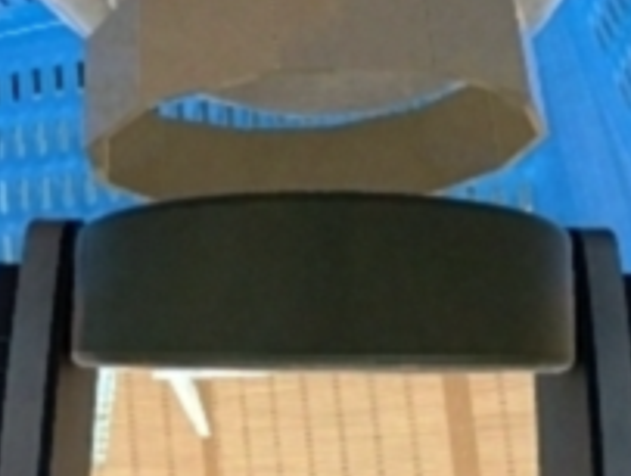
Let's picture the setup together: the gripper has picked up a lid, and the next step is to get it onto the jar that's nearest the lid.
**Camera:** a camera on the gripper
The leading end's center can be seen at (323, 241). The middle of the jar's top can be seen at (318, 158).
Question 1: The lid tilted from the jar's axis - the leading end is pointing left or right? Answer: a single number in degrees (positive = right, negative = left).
+4.7

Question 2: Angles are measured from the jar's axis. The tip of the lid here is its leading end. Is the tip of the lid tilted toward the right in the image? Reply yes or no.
yes

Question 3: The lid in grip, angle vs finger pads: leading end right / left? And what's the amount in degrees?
Left, 0.1°

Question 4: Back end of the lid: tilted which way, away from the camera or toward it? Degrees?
Away from the camera, 2.1°

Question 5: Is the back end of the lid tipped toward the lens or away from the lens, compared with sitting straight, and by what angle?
Away from the lens, 2.1°

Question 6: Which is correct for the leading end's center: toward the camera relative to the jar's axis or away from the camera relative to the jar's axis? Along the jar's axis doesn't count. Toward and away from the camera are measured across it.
Away

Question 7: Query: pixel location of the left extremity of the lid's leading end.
(87, 241)

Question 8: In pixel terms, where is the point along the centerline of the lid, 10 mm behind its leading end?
(323, 315)

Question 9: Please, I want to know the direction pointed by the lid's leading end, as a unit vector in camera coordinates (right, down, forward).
[0.02, -0.99, 0.15]

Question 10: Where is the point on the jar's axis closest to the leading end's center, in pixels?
(324, 228)
